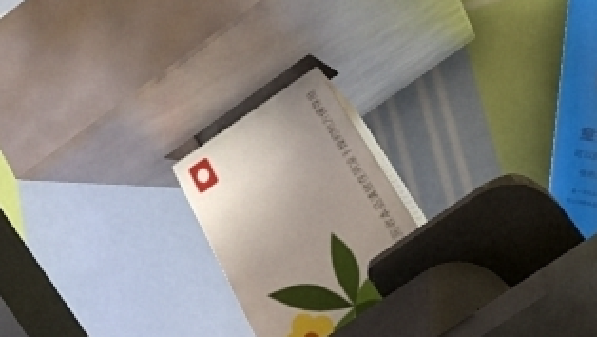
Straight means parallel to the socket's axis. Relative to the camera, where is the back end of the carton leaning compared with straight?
Toward the camera

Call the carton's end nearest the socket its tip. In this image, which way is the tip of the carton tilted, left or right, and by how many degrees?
Right, 2 degrees

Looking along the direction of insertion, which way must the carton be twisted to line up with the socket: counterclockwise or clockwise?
counterclockwise

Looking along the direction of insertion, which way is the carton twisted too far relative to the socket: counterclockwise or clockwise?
clockwise

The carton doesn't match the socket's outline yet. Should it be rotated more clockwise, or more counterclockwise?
It should be rotated more counterclockwise.
